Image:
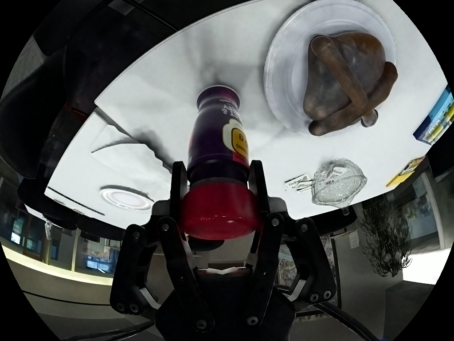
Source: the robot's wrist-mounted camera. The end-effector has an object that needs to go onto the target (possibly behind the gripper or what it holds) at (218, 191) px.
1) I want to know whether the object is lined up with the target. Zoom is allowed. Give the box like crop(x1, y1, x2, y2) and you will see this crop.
crop(150, 170, 270, 290)
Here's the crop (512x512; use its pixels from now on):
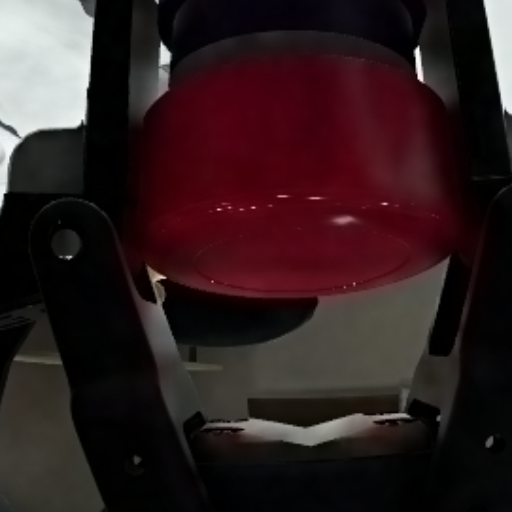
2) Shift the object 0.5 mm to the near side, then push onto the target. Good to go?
No. Swing the object's tail end 6° to the far side, pivoting on its leading end. Then make that move, and guide it straight on.
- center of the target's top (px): (293, 93)
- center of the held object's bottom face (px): (295, 139)
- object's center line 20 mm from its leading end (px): (301, 256)
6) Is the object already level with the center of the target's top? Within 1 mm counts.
no
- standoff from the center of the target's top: 8.2 mm
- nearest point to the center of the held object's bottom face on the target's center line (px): (293, 138)
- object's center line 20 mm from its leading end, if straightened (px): (297, 259)
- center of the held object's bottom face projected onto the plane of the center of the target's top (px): (294, 94)
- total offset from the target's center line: 0.6 mm
